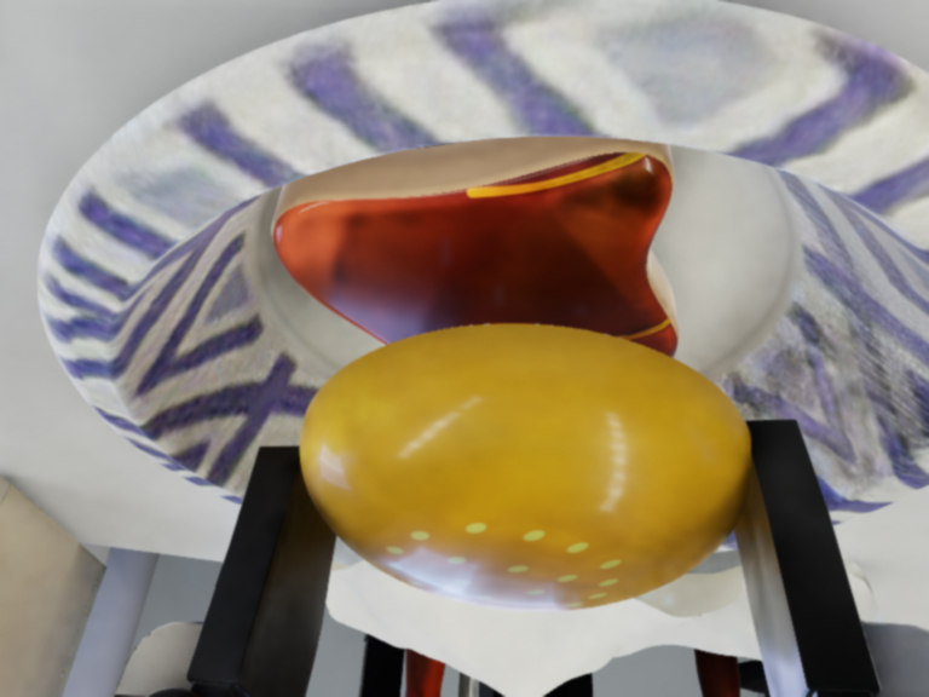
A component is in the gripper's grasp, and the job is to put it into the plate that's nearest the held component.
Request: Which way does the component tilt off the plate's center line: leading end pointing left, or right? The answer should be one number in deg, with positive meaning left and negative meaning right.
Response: -1
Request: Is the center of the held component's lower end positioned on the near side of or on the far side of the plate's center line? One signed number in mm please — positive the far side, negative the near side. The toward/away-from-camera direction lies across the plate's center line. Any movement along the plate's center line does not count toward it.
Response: -1
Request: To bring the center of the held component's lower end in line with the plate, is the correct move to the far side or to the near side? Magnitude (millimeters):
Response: 1 mm to the far side
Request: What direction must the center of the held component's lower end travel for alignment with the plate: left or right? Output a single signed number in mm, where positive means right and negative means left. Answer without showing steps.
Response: -1
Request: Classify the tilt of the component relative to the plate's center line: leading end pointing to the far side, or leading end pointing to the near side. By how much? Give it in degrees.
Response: 8° to the far side
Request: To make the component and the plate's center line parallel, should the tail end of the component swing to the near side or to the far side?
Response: far side
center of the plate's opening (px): (516, 439)
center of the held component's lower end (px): (519, 469)
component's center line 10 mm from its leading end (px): (517, 524)
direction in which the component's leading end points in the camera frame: [0.09, -0.75, 0.66]
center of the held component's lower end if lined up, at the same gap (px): (516, 472)
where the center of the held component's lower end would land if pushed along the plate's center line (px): (520, 436)
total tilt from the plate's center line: 8°
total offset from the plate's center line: 2 mm
